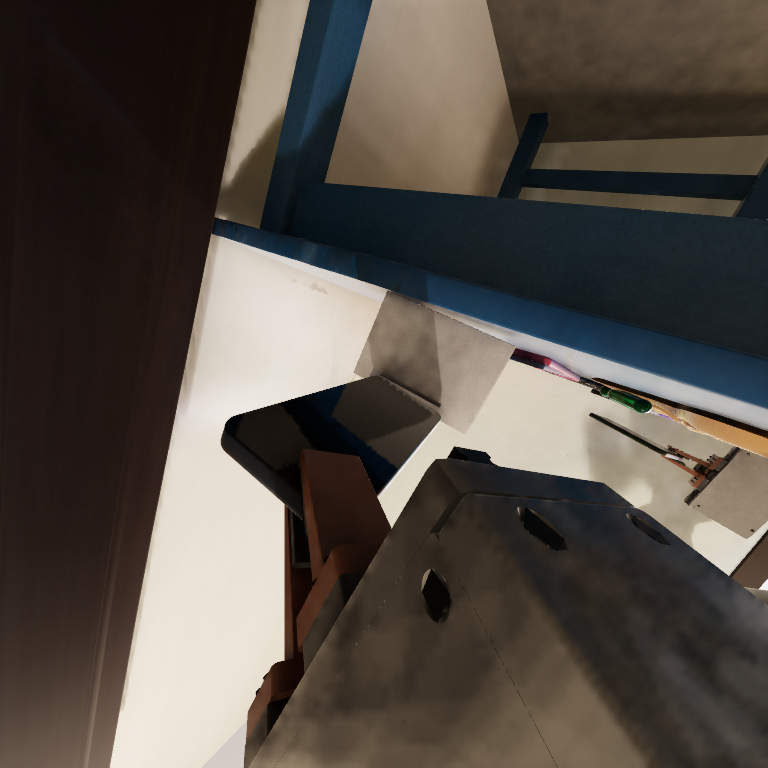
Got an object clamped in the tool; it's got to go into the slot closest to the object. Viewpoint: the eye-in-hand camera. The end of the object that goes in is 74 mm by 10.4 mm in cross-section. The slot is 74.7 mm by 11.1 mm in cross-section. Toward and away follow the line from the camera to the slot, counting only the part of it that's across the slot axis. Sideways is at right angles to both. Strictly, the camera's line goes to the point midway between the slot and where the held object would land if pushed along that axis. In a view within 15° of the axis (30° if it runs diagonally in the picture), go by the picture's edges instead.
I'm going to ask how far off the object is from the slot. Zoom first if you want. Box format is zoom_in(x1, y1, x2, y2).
zoom_in(230, 290, 510, 570)
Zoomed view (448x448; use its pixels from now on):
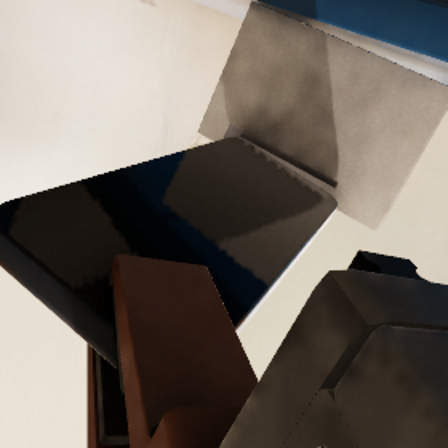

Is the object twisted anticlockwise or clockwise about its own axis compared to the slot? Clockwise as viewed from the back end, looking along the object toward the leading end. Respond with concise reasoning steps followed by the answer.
Across its leading end, its midline runs from (240, 146) to (329, 202)
Matched to the slot, that would run from (239, 149) to (331, 200)
So it's rolled about 3° clockwise
Answer: clockwise

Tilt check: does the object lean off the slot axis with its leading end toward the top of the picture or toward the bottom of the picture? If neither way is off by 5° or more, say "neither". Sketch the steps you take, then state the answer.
Leading end at (283, 173)
50 mm back along its center line: (250, 193)
If it were straight, that would be at (253, 189)
The difference has a component of 2.7 px toward the bottom of the picture
At about 2.06 px/mm, that's 2.7 / 2.06 = 1.3 mm
Its back end leans asin(1.3 / 50) = 1° that way, so its leading end points toward the top of the picture
Answer: neither

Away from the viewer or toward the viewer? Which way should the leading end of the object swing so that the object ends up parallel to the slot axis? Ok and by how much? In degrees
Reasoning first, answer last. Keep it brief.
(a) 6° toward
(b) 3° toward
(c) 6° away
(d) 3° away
Leading end at (283, 173)
50 mm back along its center line: (250, 193)
If it were straight, that would be at (253, 189)
The difference has a component of 4.8 px away from the viewer
At about 1.88 px/mm, that's 4.8 / 1.88 = 2.6 mm
Its back end leans asin(2.6 / 50) = 3° that way, so its leading end points toward the viewer
Answer: d

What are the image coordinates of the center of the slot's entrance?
(278, 160)

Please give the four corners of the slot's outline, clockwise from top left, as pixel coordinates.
(229, 123), (338, 182), (329, 199), (222, 139)

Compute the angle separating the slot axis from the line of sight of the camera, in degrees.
19

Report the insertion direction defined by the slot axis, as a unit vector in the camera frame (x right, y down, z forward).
[0.37, -0.11, 0.92]

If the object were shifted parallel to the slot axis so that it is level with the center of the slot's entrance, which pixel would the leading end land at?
(284, 173)
